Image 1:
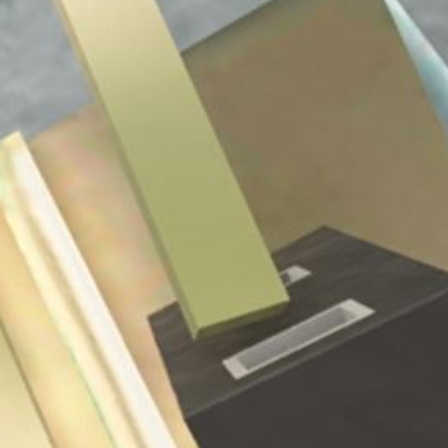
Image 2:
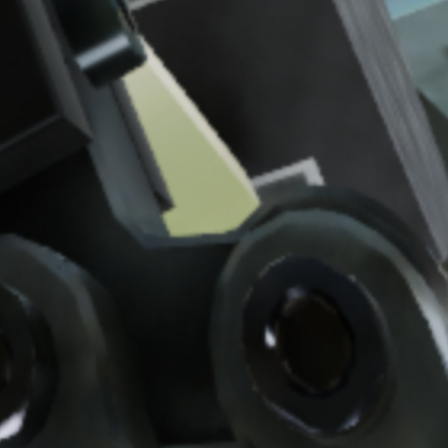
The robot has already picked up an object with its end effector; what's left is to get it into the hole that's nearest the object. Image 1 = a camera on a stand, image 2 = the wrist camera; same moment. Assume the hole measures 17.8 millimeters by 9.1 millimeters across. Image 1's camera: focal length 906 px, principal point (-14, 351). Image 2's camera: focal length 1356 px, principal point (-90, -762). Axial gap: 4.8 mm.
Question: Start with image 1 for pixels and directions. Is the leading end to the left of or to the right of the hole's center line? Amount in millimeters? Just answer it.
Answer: Left, 5.9 mm

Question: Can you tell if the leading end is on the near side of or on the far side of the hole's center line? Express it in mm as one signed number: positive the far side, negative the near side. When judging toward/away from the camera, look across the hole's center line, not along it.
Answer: +3.0

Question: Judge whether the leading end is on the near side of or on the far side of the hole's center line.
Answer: Far side

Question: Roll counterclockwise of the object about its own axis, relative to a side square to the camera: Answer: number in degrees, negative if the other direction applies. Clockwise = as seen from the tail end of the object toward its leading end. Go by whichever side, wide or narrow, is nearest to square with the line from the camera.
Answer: +13

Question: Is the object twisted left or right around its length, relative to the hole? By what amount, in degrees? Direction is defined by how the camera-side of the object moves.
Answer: Right, 10 degrees

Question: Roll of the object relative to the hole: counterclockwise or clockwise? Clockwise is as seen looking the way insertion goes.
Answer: Counterclockwise

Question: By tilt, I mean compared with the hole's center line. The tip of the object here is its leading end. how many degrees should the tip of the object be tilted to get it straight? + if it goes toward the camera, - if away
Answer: -26°

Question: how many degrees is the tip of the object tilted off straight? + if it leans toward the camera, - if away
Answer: +26°
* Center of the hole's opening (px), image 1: (294, 338)
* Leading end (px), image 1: (241, 323)
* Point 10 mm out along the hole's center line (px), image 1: (265, 280)
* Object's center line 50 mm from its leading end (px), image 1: (127, 59)
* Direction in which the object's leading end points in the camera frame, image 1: [0.31, 0.91, -0.27]
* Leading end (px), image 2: (211, 215)
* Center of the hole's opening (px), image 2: (263, 224)
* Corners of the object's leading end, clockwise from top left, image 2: (159, 217), (245, 169), (265, 212), (176, 262)
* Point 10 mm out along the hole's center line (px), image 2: (250, 240)
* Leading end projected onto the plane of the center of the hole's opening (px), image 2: (218, 208)
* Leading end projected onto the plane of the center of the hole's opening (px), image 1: (255, 349)

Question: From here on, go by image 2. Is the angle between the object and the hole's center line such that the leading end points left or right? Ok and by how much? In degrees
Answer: Right, 3 degrees
